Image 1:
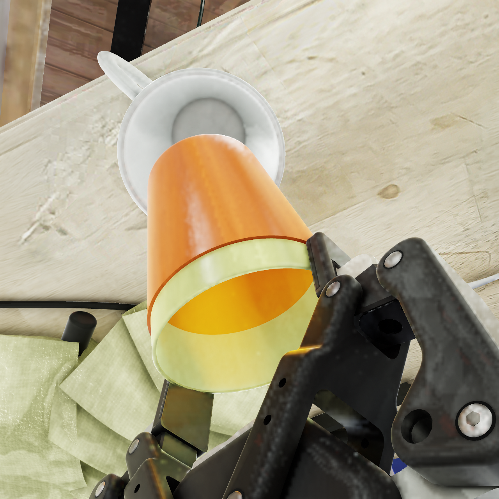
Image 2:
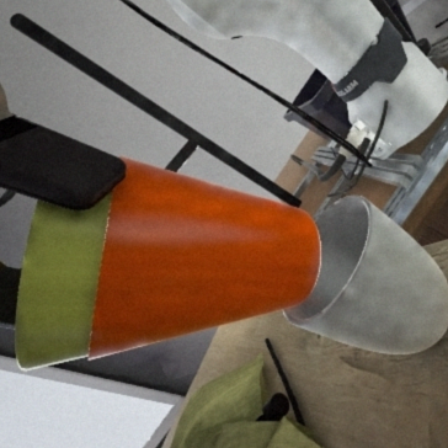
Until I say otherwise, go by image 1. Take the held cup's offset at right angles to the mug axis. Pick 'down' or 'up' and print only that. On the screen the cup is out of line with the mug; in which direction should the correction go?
up

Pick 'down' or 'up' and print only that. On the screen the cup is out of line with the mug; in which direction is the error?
down

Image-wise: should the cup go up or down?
Up

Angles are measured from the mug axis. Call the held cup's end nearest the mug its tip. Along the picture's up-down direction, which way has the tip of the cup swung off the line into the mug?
Upward

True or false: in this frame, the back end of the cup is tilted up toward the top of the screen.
False

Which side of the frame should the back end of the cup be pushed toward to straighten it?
Left

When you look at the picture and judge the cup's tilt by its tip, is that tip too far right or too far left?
The tip is too far left.

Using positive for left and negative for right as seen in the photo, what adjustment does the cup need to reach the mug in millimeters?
+2 mm

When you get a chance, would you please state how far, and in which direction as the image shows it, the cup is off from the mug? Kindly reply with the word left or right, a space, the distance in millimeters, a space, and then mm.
right 2 mm
